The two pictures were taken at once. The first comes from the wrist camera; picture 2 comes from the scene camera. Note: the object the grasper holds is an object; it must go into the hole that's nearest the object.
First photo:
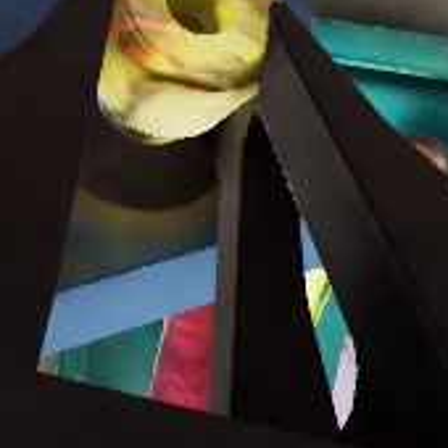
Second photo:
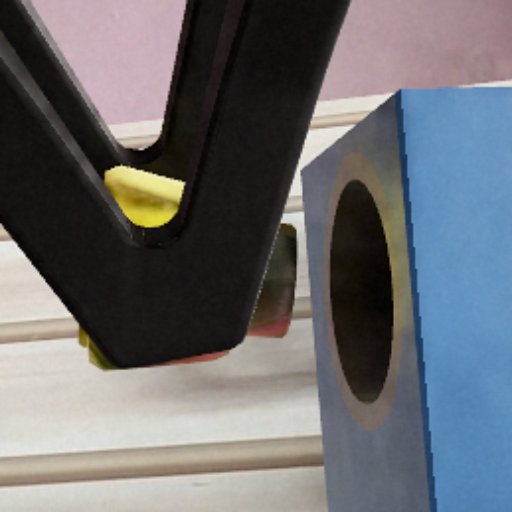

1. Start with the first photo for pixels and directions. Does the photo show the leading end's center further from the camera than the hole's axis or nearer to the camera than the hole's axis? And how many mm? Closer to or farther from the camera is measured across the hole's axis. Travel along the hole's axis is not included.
2.2 mm nearer
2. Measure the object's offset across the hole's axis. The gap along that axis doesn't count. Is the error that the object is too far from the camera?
No
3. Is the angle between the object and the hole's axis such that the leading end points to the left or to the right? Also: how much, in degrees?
9° left
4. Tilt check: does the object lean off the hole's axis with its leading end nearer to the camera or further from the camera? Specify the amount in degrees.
3° further
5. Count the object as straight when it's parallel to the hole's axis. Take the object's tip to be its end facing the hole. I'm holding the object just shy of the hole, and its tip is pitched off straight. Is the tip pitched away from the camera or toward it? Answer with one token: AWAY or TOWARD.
AWAY
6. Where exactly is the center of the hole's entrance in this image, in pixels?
(142, 123)
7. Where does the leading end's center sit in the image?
(146, 99)
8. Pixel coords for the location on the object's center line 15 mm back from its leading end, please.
(180, 39)
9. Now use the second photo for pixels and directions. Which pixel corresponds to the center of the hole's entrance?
(358, 293)
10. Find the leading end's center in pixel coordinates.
(290, 282)
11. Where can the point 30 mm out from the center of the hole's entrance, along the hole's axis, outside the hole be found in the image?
(100, 309)
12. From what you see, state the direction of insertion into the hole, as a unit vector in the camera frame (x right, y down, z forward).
[0.96, -0.06, 0.28]
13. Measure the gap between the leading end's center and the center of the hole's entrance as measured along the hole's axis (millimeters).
8.5
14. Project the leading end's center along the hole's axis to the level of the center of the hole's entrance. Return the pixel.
(361, 278)
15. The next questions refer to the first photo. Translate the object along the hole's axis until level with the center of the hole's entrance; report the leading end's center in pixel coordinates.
(137, 135)
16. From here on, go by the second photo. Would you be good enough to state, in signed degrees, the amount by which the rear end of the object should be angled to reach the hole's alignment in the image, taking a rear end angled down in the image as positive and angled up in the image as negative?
+7°
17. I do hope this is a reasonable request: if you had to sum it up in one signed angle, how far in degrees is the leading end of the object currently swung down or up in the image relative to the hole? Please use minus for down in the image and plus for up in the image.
-7°
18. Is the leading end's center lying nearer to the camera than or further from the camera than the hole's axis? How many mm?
1.3 mm nearer
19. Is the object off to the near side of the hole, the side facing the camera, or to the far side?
near
